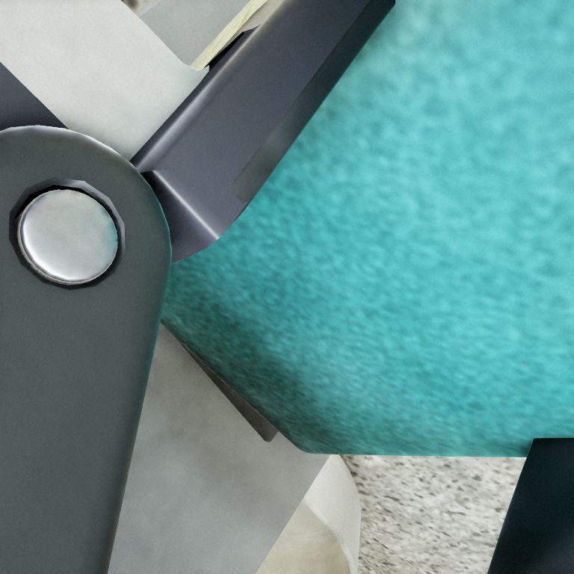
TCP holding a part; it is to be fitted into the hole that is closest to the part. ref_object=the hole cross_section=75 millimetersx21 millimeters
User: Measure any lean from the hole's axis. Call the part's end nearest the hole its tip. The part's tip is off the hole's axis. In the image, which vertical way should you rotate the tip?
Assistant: Up
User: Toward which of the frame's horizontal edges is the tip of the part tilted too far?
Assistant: Toward the bottom edge
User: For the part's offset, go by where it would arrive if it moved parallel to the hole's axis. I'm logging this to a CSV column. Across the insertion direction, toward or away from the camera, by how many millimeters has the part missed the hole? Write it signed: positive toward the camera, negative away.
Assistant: 4.6
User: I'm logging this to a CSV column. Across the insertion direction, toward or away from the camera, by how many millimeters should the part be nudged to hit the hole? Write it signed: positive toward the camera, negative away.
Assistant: -4.6
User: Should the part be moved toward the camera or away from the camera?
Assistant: away from the camera
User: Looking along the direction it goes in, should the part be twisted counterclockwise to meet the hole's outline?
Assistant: No.
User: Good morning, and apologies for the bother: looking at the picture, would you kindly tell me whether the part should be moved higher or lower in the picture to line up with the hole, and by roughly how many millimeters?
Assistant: Higher, by 1.7 mm
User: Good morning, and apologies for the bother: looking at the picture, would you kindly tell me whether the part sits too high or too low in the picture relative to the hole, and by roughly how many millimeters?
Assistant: Too low, by 1.7 mm
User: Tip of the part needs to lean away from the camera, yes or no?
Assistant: No
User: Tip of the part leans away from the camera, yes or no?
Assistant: Yes
